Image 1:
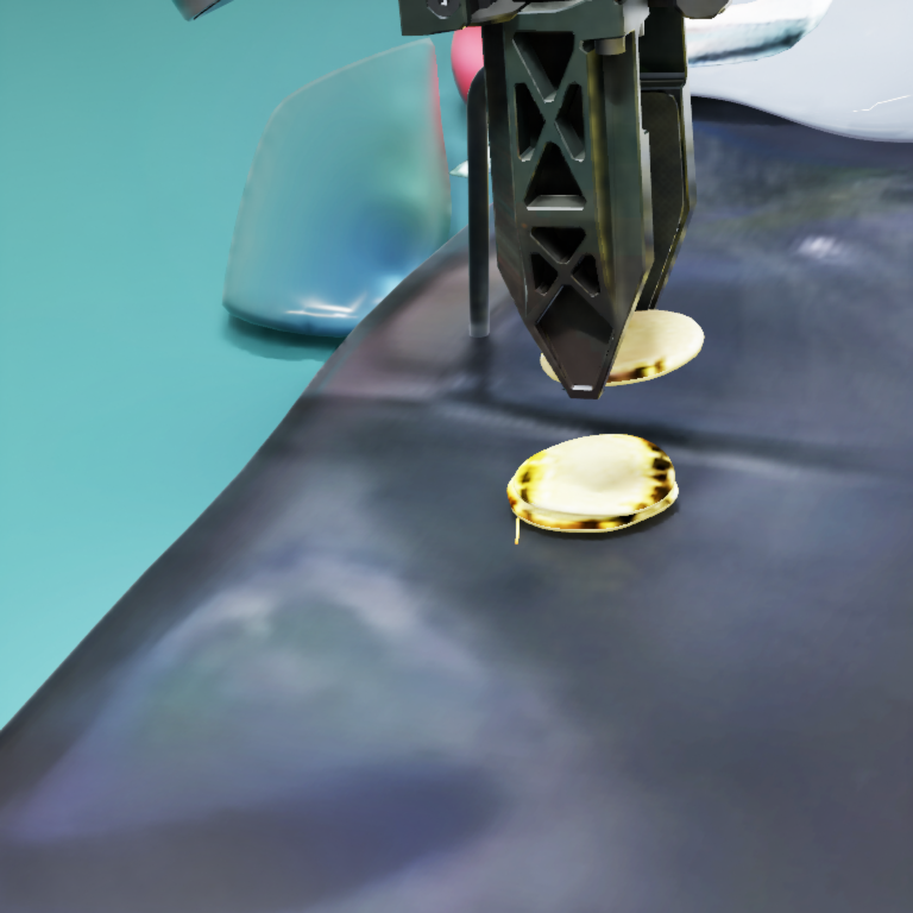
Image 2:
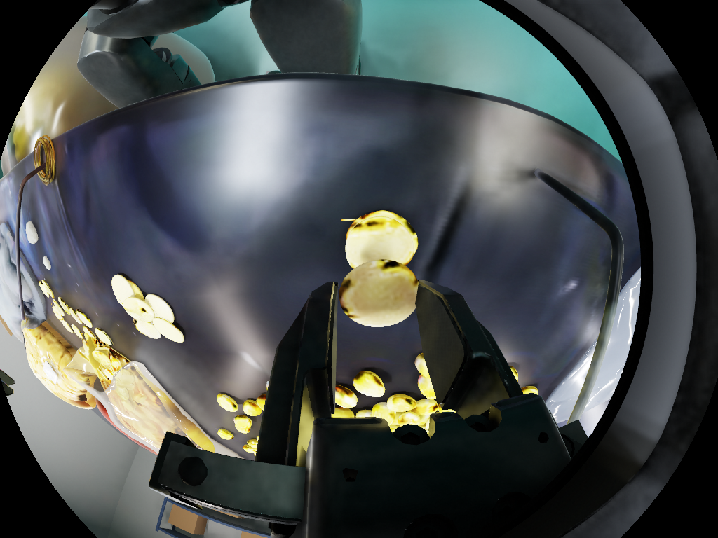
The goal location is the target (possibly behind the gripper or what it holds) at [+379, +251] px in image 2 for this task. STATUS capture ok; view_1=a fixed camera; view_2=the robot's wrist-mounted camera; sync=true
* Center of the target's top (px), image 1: [599, 469]
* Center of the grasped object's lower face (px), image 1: [623, 355]
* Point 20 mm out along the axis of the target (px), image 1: [594, 379]
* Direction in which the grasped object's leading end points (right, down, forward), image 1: [0.19, 0.89, 0.41]
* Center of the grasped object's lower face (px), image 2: [380, 293]
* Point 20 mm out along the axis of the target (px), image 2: [380, 274]
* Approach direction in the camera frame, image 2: [0.05, -0.54, 0.84]
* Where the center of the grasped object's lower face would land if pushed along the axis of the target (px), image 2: [379, 262]
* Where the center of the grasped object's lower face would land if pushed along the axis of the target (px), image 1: [628, 470]

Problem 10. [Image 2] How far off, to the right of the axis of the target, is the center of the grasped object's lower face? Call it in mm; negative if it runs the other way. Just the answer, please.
0

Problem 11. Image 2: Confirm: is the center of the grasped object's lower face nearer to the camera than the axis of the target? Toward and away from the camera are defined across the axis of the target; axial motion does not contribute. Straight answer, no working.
No

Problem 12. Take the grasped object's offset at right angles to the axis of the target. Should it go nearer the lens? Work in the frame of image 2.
Yes

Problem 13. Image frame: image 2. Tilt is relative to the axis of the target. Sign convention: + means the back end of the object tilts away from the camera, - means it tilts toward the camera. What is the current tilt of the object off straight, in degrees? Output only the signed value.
-6.8

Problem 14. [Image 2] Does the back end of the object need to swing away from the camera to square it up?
Yes
